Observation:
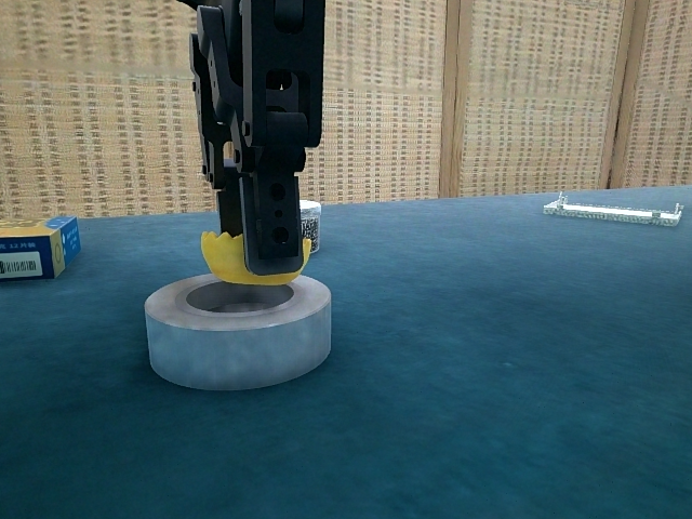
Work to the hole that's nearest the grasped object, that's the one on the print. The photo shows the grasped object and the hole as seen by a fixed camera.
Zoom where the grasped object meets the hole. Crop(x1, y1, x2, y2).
crop(150, 190, 390, 430)
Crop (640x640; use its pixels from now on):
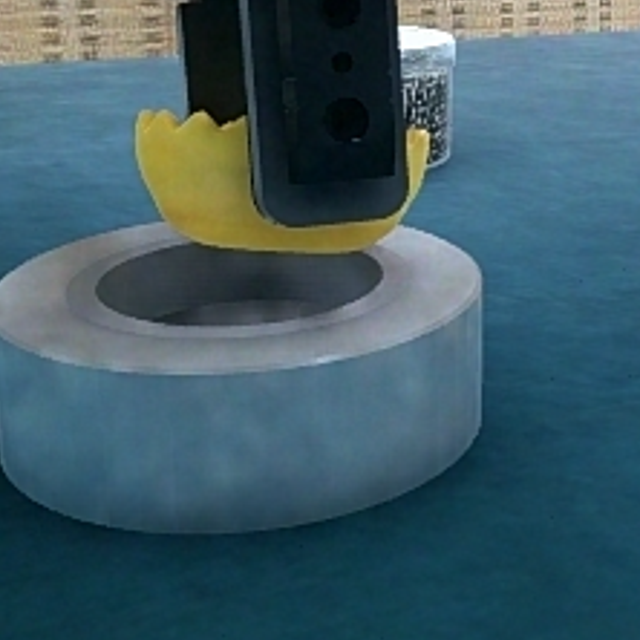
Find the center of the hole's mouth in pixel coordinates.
x=242, y=277
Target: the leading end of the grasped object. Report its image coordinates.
x=278, y=246
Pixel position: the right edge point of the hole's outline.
x=382, y=269
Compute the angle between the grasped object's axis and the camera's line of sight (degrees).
86°
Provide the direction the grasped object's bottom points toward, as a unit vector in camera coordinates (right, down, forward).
[-0.06, 1.00, 0.00]
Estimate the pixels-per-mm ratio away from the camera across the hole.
1.9
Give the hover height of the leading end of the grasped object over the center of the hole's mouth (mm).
6 mm
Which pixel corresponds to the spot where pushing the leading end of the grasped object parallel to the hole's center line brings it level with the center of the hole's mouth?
x=280, y=278
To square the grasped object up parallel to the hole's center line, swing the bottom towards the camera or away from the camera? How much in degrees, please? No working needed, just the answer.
Away, 13°
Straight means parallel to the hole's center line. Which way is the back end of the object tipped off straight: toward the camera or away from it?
The back end is tipped away from the camera.
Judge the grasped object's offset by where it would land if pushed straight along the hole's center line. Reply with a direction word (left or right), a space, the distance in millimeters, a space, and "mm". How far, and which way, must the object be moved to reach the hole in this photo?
left 6 mm
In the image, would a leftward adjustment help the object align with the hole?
Yes
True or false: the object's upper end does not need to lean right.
true
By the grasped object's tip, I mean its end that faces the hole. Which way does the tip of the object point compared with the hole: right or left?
Left
